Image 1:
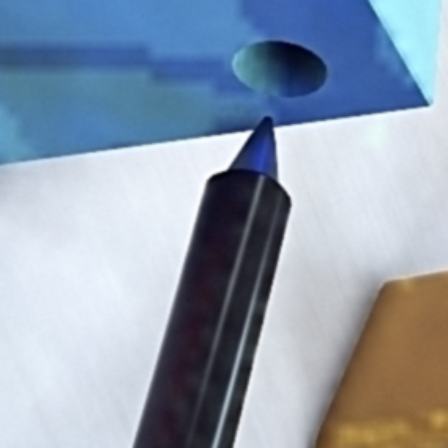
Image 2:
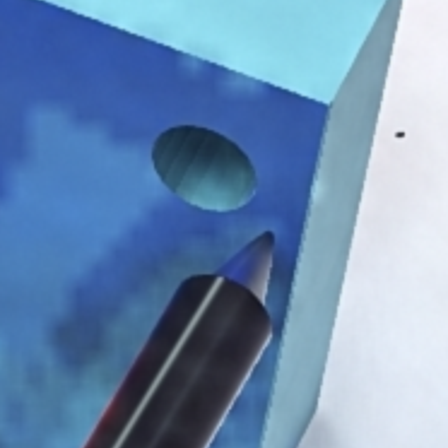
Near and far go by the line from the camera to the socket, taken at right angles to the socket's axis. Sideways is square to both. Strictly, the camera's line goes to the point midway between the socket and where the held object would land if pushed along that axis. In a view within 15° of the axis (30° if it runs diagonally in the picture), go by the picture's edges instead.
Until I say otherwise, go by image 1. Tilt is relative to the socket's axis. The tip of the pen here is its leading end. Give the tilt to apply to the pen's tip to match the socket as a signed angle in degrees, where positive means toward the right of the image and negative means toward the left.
-5°
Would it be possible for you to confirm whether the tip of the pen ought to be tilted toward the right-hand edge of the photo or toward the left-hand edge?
It ought to be tilted toward the left-hand edge.
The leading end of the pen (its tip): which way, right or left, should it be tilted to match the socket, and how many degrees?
Left, 5°
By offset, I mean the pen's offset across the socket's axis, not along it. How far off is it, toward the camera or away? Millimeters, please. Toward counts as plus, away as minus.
-8.9 mm
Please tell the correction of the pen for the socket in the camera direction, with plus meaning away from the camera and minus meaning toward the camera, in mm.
-8.9 mm
